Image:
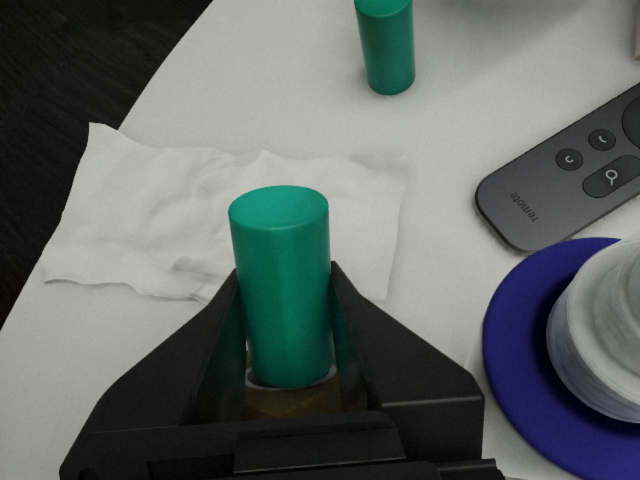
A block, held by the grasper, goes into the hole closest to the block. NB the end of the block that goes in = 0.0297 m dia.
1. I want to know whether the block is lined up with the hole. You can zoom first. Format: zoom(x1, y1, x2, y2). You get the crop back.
zoom(110, 140, 440, 470)
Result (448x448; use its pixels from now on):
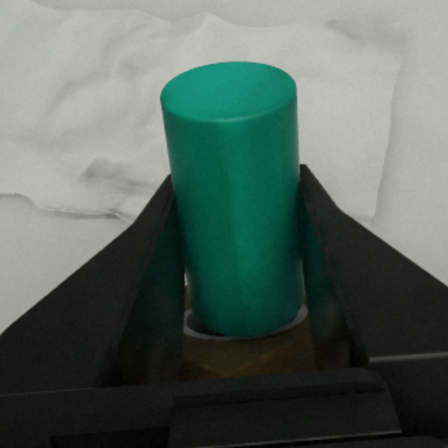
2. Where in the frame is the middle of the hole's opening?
[242, 315]
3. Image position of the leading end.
[247, 296]
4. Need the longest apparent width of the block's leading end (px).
115
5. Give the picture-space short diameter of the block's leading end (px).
78
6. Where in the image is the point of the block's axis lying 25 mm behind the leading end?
[239, 217]
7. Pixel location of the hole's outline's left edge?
[185, 321]
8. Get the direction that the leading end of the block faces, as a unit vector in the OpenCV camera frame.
[0.05, 0.87, 0.49]
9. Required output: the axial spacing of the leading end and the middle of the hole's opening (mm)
7.5
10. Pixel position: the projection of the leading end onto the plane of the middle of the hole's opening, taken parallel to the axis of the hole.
[249, 324]
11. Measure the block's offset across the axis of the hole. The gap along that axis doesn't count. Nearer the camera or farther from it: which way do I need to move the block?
Farther from it.
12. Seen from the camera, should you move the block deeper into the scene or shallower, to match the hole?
Deeper
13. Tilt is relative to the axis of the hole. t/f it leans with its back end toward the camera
true
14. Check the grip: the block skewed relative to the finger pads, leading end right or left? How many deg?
0.2° right
